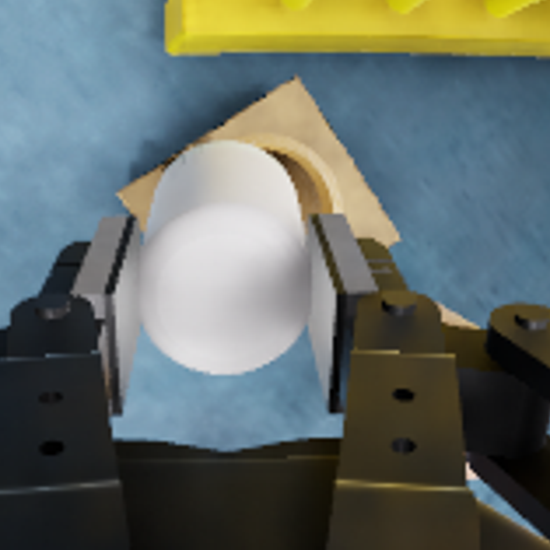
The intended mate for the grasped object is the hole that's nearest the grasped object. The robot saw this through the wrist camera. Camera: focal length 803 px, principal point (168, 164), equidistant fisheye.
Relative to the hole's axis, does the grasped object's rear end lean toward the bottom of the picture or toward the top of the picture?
Down
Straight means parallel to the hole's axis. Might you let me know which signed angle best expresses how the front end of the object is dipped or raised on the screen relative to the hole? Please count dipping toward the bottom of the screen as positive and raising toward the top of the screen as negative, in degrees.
-13°
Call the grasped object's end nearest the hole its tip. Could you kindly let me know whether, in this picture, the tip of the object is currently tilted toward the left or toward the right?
The tip is tilted toward the right.
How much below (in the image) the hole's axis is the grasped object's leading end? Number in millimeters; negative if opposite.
-1.0
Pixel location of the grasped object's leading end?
(225, 212)
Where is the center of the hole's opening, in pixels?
(264, 214)
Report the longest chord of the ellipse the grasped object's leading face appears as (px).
145 px
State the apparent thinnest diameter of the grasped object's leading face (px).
140 px
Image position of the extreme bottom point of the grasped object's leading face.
(224, 281)
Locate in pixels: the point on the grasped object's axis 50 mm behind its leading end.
(228, 278)
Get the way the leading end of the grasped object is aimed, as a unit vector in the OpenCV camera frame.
[0.06, -0.19, 0.98]
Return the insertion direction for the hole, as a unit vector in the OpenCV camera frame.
[-0.02, 0.03, 1.00]
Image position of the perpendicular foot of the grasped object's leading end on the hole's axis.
(271, 216)
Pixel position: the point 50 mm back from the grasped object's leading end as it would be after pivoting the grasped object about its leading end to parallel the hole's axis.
(251, 220)
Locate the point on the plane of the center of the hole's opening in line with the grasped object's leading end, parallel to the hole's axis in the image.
(220, 211)
